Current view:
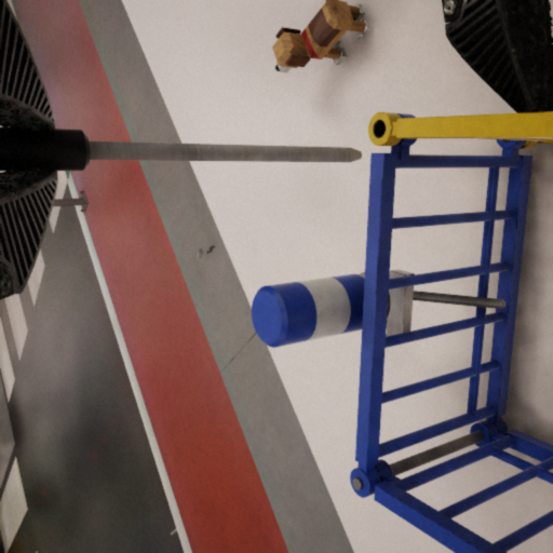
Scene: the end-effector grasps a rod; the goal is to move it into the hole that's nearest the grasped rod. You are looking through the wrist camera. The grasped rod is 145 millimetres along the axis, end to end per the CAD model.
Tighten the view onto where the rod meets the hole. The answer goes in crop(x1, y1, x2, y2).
crop(300, 110, 420, 230)
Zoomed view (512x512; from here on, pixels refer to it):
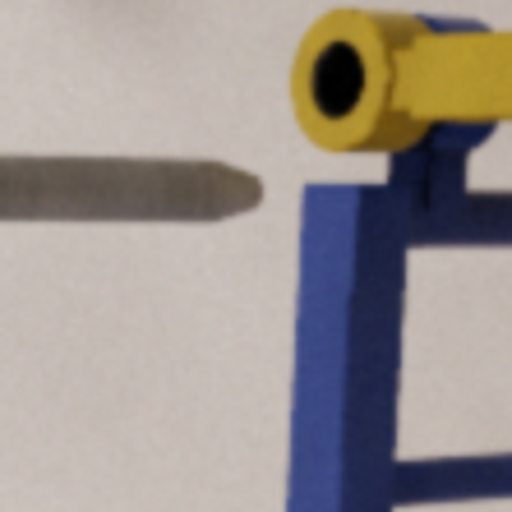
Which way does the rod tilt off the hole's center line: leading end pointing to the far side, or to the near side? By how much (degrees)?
near side, 6°
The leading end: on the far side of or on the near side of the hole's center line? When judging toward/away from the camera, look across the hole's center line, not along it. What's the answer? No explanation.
near side
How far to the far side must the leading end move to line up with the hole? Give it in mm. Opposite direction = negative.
3.8
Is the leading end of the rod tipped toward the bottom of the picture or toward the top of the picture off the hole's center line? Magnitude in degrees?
0°
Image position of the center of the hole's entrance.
(337, 80)
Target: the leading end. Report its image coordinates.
(252, 192)
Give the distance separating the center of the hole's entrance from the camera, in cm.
27.3 cm
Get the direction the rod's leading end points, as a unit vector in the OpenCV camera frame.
[0.87, -0.08, 0.48]
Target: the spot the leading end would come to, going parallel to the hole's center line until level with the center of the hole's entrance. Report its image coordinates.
(357, 193)
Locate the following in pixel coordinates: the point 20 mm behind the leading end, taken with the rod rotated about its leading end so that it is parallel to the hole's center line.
(90, 190)
